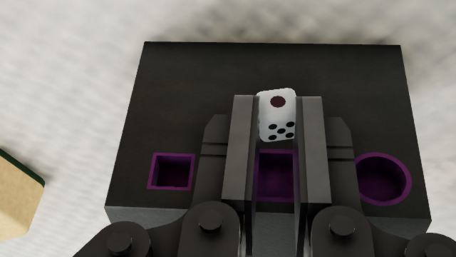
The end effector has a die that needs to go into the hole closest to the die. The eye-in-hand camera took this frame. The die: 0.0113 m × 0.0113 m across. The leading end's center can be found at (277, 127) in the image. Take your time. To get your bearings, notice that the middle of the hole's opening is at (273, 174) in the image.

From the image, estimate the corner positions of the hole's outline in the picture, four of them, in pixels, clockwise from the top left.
(248, 152), (299, 154), (300, 198), (246, 196)
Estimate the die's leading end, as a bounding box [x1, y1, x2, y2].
[254, 110, 300, 145]
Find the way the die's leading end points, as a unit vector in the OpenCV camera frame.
[0.05, 0.61, 0.79]
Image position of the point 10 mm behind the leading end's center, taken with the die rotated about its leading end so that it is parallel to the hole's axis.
(278, 104)
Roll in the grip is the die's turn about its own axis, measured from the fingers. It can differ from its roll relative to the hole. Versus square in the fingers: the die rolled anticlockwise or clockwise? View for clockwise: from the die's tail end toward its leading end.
Anticlockwise
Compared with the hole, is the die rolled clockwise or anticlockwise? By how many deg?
12° anticlockwise
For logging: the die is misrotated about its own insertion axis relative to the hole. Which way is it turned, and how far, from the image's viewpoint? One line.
counterclockwise 12 degrees
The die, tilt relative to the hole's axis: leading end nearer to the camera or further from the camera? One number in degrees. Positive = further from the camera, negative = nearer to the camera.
0
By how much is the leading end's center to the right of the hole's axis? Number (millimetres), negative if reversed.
0.5
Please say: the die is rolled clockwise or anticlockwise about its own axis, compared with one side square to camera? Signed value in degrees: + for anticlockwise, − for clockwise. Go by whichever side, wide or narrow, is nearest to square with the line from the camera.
12
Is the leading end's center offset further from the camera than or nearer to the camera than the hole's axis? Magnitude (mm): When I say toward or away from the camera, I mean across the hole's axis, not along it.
5.4 mm further
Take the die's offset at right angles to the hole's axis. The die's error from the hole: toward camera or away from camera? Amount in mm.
Away from camera, 5.4 mm.
